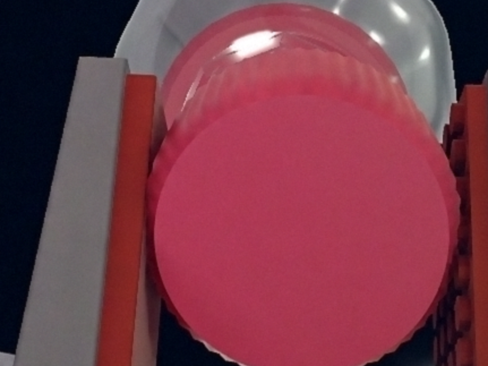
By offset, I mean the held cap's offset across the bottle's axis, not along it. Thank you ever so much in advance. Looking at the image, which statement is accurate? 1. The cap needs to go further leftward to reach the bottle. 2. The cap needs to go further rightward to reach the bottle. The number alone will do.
1
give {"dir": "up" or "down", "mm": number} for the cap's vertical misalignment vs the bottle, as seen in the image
{"dir": "down", "mm": 3.8}
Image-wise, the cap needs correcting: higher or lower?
Higher
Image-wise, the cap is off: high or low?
Low
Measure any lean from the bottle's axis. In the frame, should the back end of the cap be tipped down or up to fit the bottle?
up
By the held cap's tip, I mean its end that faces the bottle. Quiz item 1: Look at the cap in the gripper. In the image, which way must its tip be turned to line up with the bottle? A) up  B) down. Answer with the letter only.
B
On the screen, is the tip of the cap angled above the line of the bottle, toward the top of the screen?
Yes
